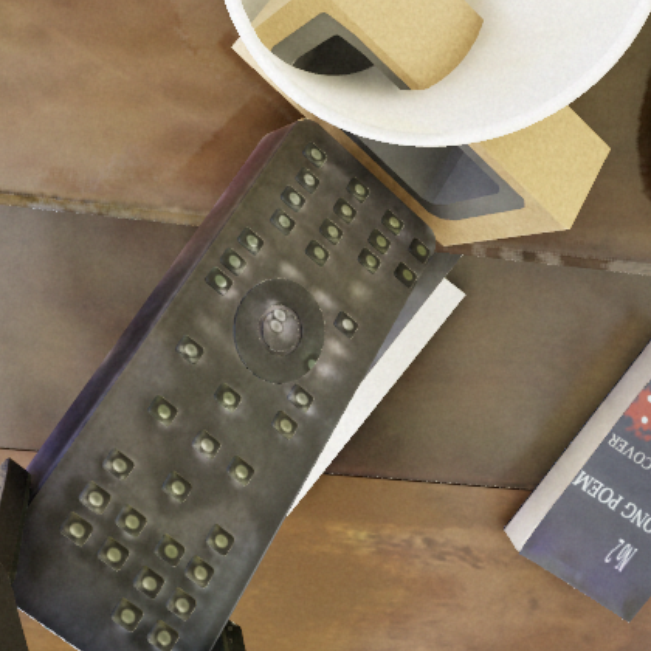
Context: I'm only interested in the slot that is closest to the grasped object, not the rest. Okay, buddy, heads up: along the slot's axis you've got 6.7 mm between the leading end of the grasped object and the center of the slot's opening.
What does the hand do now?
Shift the grasped object 25 mm toward the viewer. Then guide it straight in.

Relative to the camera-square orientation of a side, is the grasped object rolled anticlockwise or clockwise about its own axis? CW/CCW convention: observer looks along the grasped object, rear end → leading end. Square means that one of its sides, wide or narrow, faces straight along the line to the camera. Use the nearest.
clockwise

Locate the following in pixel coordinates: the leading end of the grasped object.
[353, 180]

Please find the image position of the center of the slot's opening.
[389, 126]

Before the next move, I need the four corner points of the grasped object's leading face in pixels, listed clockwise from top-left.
[271, 131], [310, 113], [439, 233], [391, 239]

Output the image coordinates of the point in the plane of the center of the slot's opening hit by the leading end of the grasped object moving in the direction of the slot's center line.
[364, 164]
